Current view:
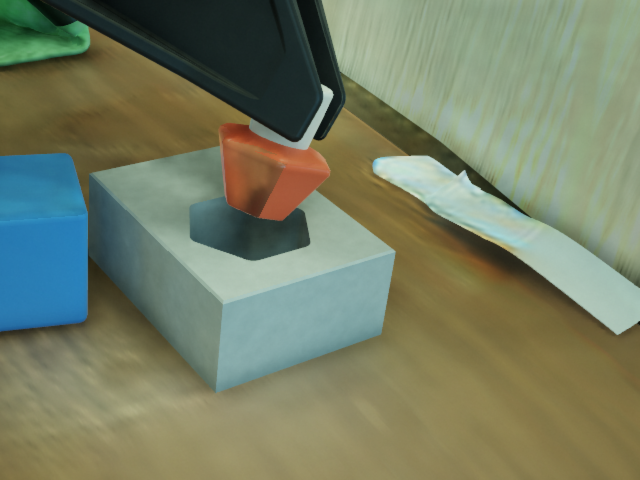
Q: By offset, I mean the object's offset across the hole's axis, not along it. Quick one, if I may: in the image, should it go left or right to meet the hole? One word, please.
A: left
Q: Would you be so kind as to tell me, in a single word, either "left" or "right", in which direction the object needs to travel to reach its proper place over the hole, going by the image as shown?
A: left
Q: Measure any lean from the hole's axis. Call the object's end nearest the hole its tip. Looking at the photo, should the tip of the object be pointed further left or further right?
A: It should be pointed further right.
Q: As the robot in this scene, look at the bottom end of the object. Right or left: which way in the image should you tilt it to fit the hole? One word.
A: right
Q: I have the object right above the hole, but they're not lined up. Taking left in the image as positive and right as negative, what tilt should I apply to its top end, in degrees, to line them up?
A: 14°
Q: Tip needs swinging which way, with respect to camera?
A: Away from the camera.
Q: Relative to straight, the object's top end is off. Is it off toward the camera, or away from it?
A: away
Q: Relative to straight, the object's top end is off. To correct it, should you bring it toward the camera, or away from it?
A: toward
